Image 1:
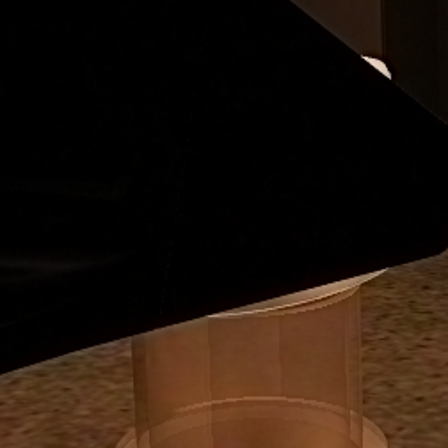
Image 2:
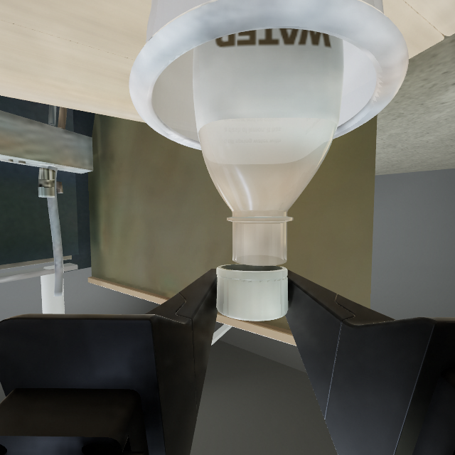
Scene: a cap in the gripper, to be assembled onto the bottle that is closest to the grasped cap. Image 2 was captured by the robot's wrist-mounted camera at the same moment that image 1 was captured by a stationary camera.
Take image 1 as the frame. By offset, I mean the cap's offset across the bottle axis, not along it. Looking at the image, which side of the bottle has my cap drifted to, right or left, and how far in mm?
Right, 1.4 mm
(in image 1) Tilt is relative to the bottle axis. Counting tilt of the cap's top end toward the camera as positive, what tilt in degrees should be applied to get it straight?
-4°
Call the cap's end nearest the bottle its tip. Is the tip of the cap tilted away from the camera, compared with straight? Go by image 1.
Yes
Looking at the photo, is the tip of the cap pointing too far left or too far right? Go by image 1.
It's pointing too far right.
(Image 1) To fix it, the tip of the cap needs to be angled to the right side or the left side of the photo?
It needs to be angled to the left side.
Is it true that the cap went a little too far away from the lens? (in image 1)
No
